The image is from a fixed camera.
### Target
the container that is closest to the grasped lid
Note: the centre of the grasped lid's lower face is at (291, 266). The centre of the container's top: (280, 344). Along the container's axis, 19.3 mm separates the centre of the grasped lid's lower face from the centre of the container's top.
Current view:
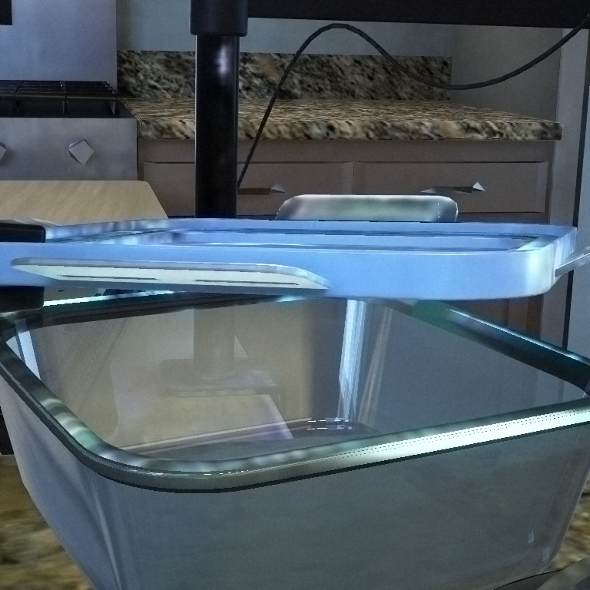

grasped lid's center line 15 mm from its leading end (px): (291, 219)
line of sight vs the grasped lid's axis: 85.2 deg
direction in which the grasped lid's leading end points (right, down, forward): [0.00, 0.99, 0.11]
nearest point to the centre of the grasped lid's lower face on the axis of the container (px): (282, 282)
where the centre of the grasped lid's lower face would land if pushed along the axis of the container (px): (289, 323)
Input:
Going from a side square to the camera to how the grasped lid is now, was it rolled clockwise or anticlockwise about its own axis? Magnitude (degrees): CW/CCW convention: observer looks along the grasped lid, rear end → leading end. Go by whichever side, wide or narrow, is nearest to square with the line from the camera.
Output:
clockwise, 18.0 deg
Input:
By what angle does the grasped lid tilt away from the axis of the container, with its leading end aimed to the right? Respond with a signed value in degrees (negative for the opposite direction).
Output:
1.3
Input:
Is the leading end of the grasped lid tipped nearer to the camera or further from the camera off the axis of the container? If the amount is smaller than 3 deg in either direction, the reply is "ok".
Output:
nearer
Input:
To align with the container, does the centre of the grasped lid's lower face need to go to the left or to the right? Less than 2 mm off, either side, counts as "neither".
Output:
left
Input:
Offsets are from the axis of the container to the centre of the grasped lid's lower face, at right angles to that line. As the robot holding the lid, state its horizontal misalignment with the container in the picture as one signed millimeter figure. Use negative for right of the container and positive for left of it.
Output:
-2.7 mm
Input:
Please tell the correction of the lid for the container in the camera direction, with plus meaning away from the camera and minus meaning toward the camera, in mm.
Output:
-24.3 mm
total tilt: 7.4 deg
